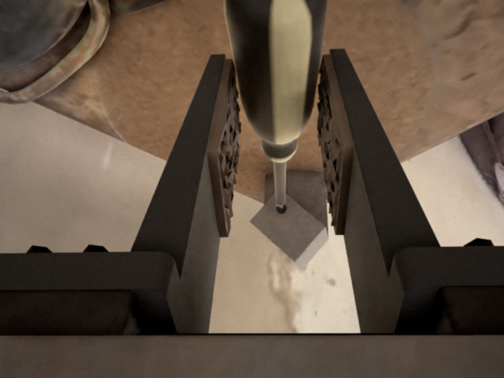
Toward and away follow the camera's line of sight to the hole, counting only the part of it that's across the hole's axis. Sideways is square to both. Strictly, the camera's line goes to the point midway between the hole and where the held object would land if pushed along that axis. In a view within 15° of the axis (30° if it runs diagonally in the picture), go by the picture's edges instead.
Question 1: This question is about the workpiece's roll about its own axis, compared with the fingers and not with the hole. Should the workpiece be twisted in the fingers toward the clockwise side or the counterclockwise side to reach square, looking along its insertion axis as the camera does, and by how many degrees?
the counterclockwise side, 28 degrees
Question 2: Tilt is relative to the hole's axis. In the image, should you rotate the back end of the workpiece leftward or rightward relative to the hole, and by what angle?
Leftward, 7°
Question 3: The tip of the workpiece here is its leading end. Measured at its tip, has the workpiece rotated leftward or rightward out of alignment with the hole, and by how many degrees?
Leftward, 7°
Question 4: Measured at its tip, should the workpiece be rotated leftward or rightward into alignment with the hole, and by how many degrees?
Rightward, 7°
